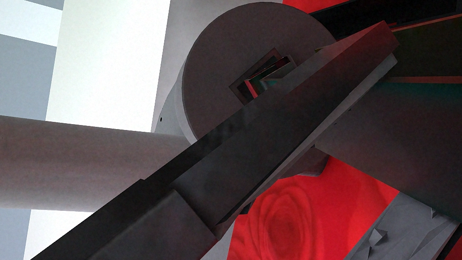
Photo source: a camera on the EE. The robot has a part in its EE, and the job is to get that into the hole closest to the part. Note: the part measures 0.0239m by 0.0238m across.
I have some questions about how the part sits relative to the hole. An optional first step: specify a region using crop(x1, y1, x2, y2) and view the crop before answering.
crop(200, 20, 320, 140)
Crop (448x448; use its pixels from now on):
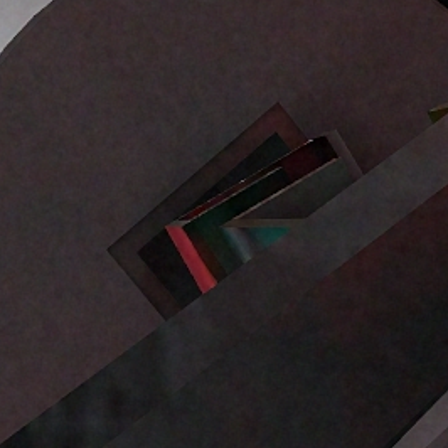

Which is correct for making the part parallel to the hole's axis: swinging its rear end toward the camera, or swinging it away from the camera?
Away

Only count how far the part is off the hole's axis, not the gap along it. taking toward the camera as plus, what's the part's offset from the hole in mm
-1.6 mm

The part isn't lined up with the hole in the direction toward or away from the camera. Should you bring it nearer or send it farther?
Nearer

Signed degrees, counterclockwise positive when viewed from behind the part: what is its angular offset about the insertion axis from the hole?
-9.5

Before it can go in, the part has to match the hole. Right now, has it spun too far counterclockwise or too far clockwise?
clockwise

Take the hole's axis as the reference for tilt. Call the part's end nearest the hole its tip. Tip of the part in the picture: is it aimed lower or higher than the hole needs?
higher

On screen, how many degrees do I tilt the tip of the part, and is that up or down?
5.4°, down

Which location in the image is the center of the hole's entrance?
[266, 264]

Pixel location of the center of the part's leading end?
[289, 259]

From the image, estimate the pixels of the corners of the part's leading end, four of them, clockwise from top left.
[164, 226], [324, 132], [410, 292], [254, 385]

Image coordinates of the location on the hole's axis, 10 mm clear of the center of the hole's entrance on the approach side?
[291, 257]

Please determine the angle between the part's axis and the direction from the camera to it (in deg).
13.8°

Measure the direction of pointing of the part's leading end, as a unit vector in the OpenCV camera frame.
[-0.12, -0.13, 0.98]

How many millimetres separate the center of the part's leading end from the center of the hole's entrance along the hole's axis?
4.4 mm

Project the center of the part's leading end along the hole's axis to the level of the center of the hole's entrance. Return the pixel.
[278, 263]

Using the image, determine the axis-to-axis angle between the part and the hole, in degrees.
8.9°
